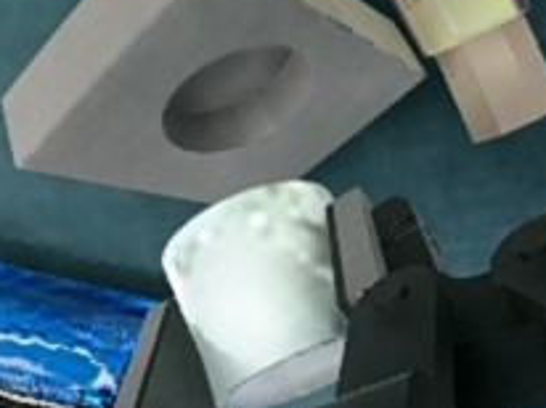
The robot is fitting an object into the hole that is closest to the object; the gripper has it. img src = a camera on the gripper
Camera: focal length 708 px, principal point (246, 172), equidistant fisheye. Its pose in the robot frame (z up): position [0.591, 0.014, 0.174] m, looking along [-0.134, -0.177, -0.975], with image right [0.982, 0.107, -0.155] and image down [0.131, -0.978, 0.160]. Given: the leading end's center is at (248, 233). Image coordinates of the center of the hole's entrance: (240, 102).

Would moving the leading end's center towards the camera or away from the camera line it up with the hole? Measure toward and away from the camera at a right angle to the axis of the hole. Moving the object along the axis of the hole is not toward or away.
away
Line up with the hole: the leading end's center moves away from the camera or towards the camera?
away
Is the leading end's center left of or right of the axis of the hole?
left
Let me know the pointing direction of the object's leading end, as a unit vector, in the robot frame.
[-0.52, 0.66, -0.55]
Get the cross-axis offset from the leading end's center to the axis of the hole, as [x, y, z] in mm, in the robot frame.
[8.4, 1.2, -6.6]
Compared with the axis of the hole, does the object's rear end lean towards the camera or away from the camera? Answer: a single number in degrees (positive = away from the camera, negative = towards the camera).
-0.9
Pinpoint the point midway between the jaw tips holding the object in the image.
(281, 303)
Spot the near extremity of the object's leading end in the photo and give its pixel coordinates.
(228, 195)
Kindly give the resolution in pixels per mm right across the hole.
4.6
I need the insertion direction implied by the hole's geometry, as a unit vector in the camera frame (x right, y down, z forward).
[-0.35, -0.81, 0.47]
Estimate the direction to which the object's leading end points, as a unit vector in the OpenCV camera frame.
[-0.36, -0.80, 0.48]
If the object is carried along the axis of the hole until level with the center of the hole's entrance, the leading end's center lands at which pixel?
(195, 106)
